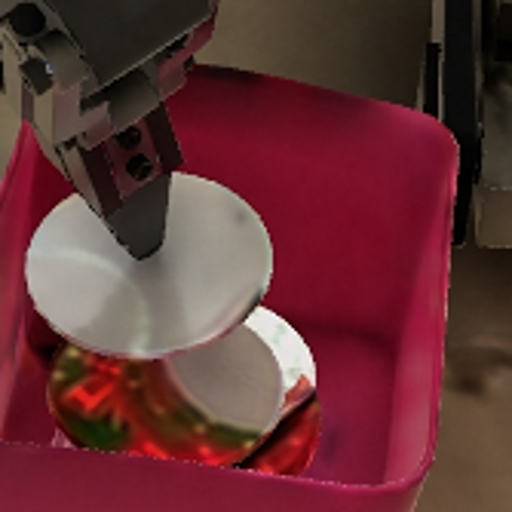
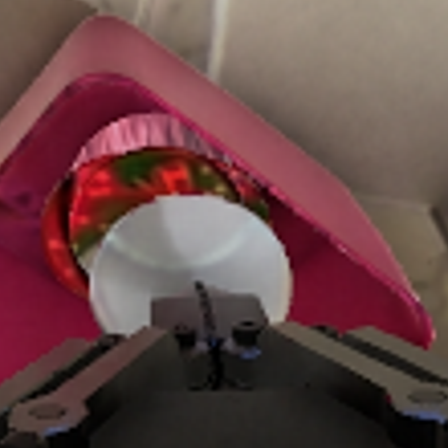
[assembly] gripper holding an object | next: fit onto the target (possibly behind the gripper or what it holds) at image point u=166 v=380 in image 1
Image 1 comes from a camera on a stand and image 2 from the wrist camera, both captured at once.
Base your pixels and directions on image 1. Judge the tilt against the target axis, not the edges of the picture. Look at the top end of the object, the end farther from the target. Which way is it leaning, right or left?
Left
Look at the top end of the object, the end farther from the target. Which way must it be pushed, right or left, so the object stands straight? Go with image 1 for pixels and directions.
Right
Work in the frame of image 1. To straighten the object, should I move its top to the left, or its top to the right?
Top to the right
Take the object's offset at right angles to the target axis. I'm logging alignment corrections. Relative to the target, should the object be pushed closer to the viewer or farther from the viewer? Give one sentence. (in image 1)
It should be pushed closer to the viewer.
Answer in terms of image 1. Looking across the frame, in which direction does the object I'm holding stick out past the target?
To the left.
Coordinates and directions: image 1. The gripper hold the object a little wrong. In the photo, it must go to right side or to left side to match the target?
Right side
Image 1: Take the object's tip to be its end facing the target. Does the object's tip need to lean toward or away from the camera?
It needs to lean toward the camera.
